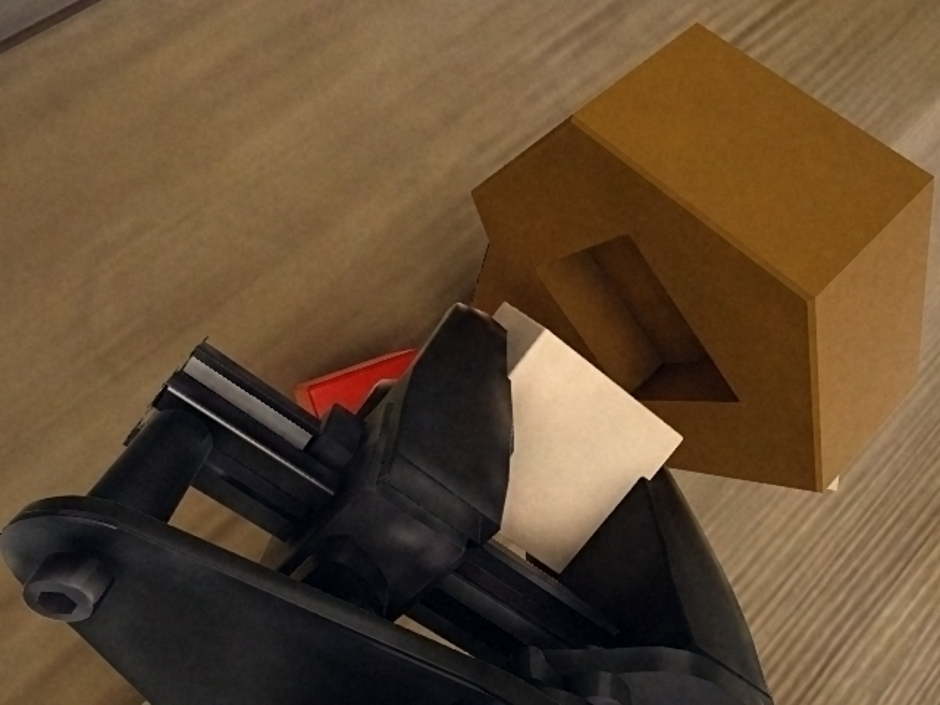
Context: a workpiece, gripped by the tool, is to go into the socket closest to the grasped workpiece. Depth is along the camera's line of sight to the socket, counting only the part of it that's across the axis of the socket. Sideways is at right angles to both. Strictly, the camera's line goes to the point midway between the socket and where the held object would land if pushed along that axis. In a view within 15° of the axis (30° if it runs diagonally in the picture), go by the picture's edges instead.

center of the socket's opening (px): (626, 328)
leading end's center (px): (586, 363)
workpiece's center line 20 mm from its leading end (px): (512, 456)
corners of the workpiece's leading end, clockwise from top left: (504, 300), (546, 328), (685, 438), (617, 389)
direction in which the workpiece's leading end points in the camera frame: [0.61, -0.79, -0.07]
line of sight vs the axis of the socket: 61°
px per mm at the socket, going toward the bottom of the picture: 5.9
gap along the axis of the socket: 9.8 mm
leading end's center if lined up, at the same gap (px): (587, 364)
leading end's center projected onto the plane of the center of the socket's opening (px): (625, 328)
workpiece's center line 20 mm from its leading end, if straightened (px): (500, 441)
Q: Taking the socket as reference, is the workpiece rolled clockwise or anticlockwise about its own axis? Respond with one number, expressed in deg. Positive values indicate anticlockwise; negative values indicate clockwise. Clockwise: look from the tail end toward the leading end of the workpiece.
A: -3
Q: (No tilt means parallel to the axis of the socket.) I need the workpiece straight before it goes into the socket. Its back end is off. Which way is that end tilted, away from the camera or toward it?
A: Away from the camera.
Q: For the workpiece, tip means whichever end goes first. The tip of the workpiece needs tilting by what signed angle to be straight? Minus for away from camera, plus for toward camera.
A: -23°
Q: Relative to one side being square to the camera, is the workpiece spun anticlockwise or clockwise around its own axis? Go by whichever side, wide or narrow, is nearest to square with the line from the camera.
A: clockwise
